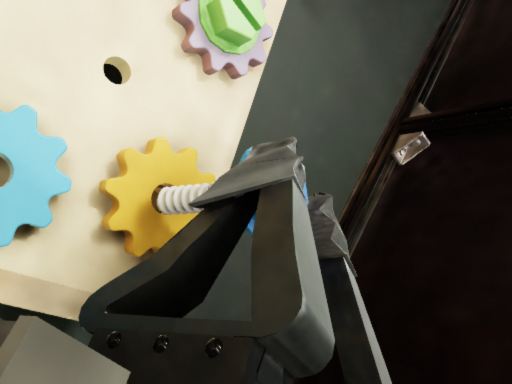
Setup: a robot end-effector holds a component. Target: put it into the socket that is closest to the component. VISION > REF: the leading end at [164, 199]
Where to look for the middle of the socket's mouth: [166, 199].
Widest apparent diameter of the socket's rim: 31 px
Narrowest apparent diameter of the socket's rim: 29 px
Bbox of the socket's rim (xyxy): [151, 183, 180, 214]
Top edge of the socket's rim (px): [165, 183]
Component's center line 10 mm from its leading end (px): [183, 198]
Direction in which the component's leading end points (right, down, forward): [-0.86, 0.07, 0.50]
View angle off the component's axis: 48 degrees
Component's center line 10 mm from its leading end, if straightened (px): [175, 199]
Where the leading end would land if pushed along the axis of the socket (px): [157, 199]
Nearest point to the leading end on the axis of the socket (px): [173, 198]

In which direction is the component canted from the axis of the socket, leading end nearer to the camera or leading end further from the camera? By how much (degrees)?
23 degrees nearer

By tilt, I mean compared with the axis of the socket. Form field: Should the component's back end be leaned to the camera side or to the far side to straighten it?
The back end should be leaned 23° to the camera side.

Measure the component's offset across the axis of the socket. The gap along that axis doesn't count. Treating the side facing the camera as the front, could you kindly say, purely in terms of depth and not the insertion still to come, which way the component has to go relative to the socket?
Toward the back

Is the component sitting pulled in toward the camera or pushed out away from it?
Pulled in toward the camera, 4 mm.

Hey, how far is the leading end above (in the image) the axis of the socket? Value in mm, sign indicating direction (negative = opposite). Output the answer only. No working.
0
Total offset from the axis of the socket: 4 mm
